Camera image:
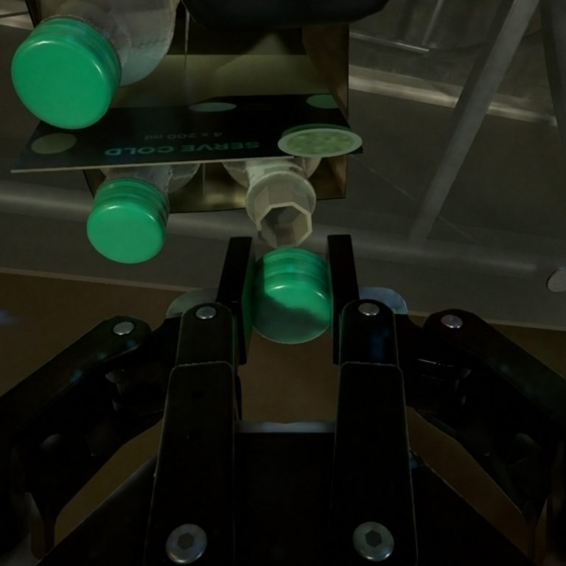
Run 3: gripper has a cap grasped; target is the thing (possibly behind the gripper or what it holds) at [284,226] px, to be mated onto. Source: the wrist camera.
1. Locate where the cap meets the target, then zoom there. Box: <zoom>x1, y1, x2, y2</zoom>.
<zoom>180, 130, 370, 320</zoom>
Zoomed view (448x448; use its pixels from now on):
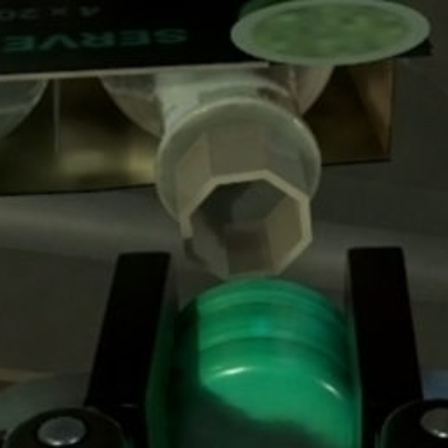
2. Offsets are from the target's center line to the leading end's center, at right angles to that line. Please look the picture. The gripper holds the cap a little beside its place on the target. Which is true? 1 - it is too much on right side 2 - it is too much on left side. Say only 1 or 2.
2
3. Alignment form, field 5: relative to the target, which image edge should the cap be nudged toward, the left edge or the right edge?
Right edge
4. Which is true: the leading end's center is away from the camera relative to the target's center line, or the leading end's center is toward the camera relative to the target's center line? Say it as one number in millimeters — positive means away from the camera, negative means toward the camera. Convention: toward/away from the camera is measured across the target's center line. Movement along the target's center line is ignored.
2.9
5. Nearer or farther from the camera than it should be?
farther
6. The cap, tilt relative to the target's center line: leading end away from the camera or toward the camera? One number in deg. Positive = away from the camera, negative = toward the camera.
1
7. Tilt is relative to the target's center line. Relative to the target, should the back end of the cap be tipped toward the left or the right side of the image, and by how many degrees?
Toward the right side, 6 degrees
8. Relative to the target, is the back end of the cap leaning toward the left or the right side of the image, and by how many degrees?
Toward the left side, 6 degrees
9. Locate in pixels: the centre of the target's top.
[246, 227]
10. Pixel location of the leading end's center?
[260, 352]
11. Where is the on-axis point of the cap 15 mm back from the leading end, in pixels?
[260, 432]
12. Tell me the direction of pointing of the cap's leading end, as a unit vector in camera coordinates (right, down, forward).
[0.01, -0.66, 0.75]
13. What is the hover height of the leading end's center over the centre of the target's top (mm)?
24.6 mm
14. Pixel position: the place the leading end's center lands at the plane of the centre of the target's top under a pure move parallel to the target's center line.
[244, 244]
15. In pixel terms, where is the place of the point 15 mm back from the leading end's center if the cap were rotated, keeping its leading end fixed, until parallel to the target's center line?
[272, 431]
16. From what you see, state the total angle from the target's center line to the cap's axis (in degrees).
6 deg
